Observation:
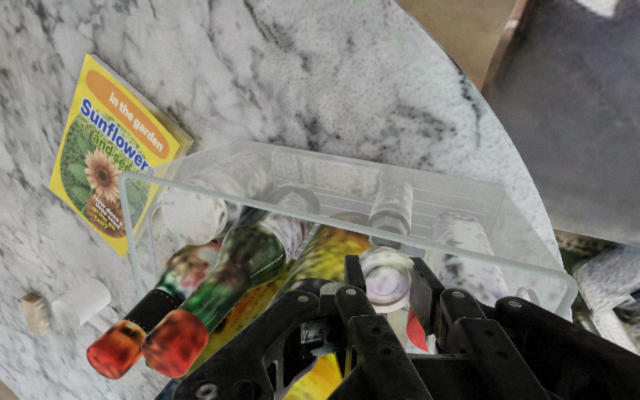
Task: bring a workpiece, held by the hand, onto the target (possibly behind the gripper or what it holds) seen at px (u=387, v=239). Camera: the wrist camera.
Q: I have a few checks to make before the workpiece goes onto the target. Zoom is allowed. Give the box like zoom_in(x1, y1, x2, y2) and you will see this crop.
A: zoom_in(310, 190, 420, 300)
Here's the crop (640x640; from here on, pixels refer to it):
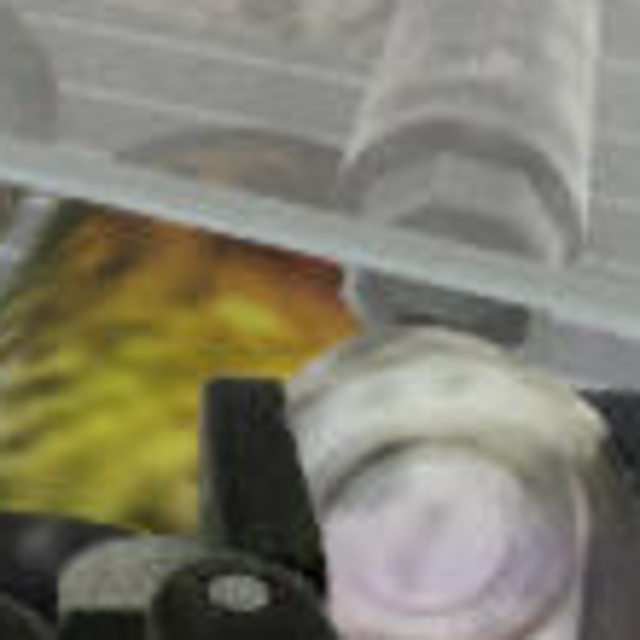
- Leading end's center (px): [405, 464]
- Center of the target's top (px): [448, 286]
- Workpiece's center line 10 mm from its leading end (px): [425, 525]
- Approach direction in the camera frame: [0.28, -0.37, 0.88]
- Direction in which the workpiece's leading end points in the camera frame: [0.00, -0.32, 0.95]
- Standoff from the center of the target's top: 35.6 mm
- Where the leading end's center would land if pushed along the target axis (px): [443, 278]
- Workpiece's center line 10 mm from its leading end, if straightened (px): [391, 529]
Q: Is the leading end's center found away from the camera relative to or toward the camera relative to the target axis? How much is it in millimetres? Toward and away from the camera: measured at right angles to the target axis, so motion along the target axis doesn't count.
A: Toward, 0.8 mm
